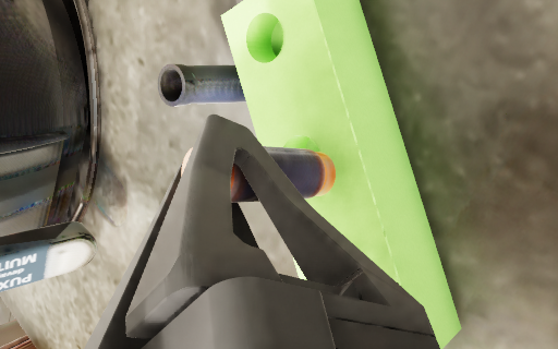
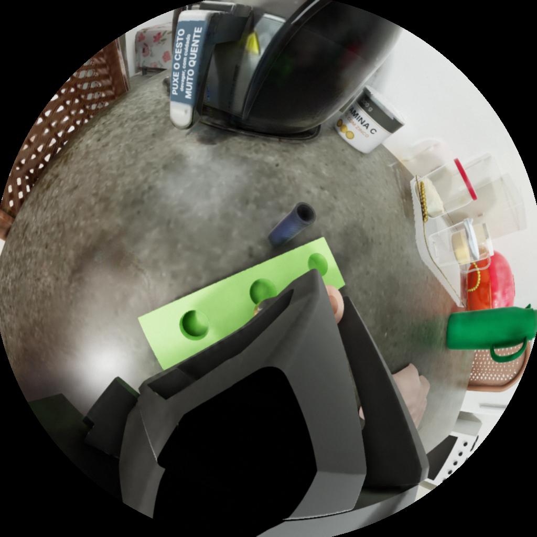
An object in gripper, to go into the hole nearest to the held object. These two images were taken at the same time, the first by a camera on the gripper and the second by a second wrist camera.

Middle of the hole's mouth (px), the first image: [301, 159]
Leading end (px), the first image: [318, 174]
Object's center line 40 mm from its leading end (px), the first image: [241, 173]
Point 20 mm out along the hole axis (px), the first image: [269, 166]
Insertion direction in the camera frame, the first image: [0.62, -0.15, 0.77]
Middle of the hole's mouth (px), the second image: [263, 292]
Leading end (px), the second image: [265, 313]
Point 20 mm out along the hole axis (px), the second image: [273, 290]
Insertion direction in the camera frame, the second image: [-0.33, 0.19, 0.92]
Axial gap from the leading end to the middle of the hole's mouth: 8 mm
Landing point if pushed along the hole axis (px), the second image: [261, 313]
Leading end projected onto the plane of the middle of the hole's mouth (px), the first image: [330, 170]
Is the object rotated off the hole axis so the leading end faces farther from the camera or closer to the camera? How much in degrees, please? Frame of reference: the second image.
Closer, 8 degrees
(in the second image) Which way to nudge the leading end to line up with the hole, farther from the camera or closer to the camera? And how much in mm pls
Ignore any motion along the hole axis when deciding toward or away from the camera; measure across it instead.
Farther, 3 mm
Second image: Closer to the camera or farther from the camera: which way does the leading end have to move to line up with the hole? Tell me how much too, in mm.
Farther, 3 mm
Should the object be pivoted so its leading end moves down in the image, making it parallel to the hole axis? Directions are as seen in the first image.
No
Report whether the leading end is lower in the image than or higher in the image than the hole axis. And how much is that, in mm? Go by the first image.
Lower, 7 mm
